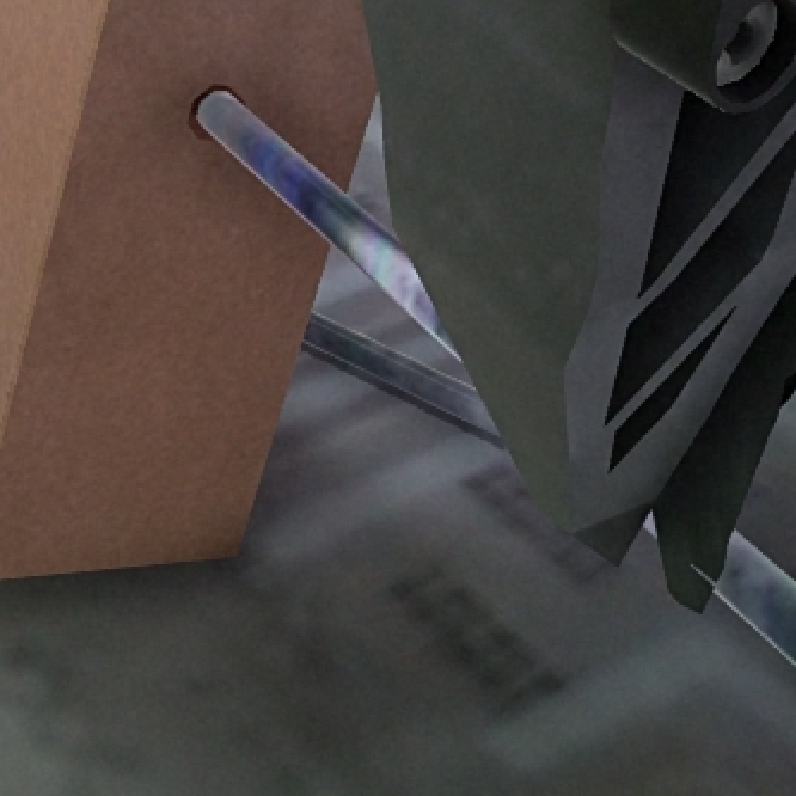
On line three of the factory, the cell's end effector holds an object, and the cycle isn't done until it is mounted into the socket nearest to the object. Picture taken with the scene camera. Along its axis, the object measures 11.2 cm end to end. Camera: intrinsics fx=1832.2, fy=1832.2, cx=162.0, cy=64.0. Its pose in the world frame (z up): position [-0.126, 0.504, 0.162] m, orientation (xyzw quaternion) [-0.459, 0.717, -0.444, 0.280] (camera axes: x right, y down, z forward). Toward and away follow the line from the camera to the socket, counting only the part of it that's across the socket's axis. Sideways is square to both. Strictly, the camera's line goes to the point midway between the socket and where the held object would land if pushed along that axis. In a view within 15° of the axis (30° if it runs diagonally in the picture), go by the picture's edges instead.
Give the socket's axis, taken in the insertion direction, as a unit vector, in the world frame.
[1.00, 0.00, 0.00]
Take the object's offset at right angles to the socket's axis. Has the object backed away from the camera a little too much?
No
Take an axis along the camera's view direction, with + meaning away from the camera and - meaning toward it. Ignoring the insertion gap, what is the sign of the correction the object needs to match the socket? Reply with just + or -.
+
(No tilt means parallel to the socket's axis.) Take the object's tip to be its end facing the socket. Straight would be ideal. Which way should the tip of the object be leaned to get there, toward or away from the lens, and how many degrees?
Away from the lens, 5.4°
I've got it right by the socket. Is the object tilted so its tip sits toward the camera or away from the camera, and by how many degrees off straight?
Tip toward the camera, 5.4°
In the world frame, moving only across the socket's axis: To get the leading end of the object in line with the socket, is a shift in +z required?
No
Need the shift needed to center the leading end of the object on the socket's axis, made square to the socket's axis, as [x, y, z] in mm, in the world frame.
[0.0, -1.0, -1.4]
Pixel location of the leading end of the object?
[215, 109]
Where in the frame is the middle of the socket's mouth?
[216, 112]
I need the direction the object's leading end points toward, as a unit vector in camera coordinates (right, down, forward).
[-0.50, -0.44, 0.75]
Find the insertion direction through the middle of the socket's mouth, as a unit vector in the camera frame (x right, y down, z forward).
[-0.42, -0.41, 0.81]
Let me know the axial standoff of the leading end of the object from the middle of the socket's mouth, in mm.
1.6 mm
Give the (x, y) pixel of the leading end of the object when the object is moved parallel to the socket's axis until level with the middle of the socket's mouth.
[208, 103]
